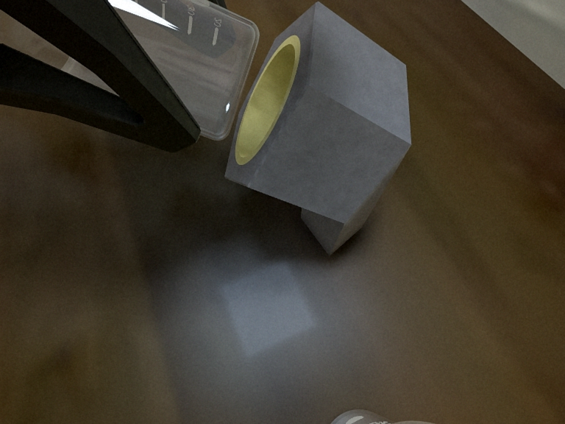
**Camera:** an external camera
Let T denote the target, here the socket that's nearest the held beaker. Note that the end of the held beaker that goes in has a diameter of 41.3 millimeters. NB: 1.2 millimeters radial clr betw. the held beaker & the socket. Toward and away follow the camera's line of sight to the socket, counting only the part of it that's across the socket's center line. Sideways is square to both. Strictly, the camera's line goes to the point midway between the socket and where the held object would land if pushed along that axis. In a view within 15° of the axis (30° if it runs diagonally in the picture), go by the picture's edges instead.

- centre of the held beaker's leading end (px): [243, 88]
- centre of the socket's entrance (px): [263, 102]
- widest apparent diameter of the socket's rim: 122 px
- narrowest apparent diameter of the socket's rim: 30 px
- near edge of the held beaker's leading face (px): [243, 89]
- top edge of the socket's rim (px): [289, 44]
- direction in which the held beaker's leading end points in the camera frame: [0.93, 0.30, 0.23]
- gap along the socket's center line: 9 mm
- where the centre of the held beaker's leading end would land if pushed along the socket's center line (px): [266, 100]
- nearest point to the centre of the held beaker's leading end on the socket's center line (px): [241, 91]

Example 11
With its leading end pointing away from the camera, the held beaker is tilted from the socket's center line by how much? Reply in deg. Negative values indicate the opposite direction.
-11

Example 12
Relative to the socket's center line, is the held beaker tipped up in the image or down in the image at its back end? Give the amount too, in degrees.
down, 5°

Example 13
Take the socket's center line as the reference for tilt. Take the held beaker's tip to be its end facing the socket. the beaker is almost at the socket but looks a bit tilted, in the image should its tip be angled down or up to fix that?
its tip should be angled down.

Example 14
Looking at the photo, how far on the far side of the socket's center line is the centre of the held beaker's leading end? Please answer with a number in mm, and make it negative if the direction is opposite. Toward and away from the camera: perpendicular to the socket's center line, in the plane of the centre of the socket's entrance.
-2

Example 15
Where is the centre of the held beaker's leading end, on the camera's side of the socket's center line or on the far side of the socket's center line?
camera's side
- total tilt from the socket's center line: 12°
